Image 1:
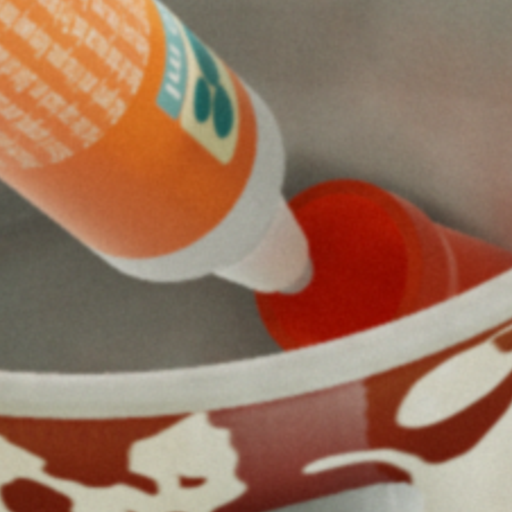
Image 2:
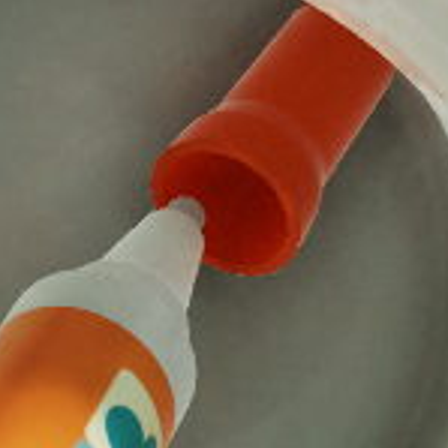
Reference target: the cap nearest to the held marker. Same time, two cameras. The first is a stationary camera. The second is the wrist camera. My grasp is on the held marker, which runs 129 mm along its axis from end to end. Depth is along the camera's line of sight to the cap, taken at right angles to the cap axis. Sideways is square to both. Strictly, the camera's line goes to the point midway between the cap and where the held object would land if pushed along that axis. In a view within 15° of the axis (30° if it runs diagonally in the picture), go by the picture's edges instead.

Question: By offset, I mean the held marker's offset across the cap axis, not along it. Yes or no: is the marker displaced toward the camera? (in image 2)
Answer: No
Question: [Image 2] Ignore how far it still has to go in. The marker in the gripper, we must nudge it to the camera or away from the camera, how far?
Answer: To the camera, 1.7 mm.
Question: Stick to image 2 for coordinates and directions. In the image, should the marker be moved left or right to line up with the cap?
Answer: Right
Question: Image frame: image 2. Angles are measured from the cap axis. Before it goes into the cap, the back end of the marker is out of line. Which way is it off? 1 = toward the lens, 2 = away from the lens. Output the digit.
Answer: 1
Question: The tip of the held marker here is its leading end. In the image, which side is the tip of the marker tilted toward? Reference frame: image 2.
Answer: Left
